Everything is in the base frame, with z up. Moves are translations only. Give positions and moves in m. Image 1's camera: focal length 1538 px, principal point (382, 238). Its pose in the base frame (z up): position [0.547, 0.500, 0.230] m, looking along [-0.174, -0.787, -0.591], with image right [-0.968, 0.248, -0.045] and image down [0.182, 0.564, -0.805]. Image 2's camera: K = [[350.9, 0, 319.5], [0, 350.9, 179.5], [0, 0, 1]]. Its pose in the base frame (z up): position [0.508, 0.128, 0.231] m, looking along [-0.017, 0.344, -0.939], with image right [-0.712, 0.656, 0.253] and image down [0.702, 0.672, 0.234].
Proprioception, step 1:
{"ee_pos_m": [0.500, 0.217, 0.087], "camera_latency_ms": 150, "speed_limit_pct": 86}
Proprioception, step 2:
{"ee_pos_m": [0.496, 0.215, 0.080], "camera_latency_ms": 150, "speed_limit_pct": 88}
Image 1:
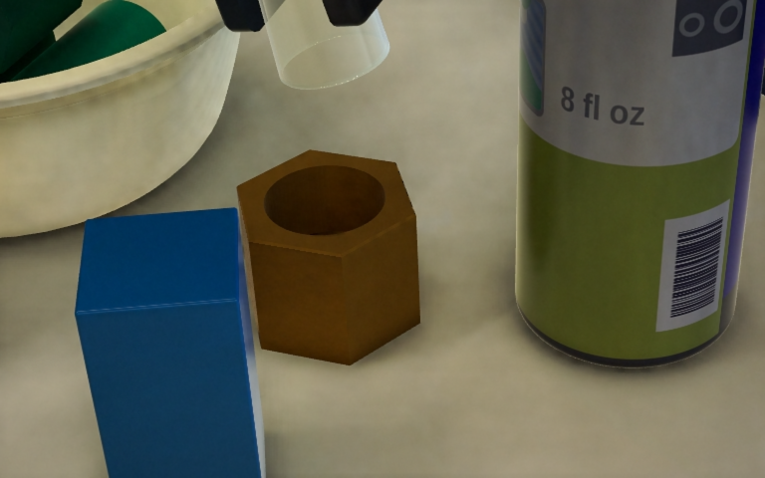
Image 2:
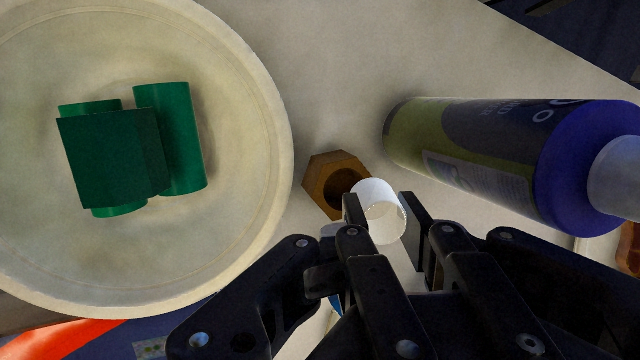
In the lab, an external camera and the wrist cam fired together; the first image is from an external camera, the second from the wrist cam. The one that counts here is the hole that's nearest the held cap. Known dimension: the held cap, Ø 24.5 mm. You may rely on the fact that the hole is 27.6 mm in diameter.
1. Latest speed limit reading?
88%

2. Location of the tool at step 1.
[0.500, 0.217, 0.087]

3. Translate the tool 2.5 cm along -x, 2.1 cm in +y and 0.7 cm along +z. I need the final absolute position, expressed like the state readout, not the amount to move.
[0.471, 0.236, 0.087]
